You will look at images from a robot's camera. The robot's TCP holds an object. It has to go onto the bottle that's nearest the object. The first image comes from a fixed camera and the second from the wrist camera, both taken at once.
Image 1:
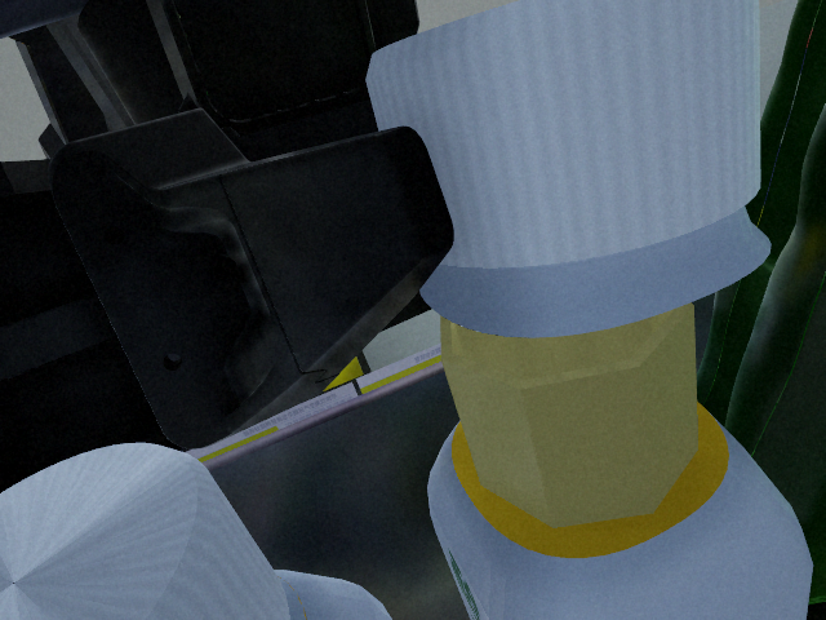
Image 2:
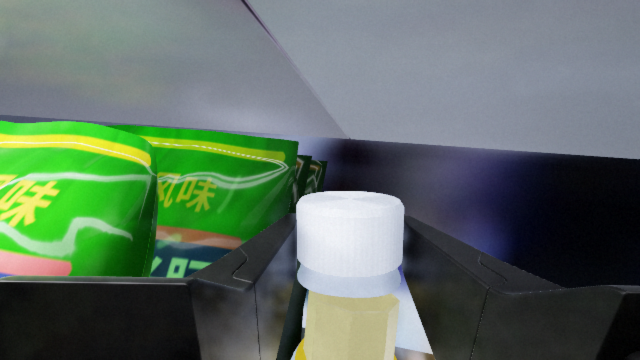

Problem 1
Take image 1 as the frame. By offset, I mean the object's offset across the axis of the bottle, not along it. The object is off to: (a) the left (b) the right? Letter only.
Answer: b

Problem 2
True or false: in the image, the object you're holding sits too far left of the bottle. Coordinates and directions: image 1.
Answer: False

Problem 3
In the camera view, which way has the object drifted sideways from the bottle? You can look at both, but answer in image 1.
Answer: To the right

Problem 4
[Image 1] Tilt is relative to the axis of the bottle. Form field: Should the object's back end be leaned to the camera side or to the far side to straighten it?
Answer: The back end should be leaned 8° to the camera side.

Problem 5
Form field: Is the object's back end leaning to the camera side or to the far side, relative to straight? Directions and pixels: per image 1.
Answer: The back end leans 8° to the far side.

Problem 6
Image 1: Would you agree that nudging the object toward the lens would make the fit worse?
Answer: Yes

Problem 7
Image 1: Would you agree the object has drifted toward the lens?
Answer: Yes
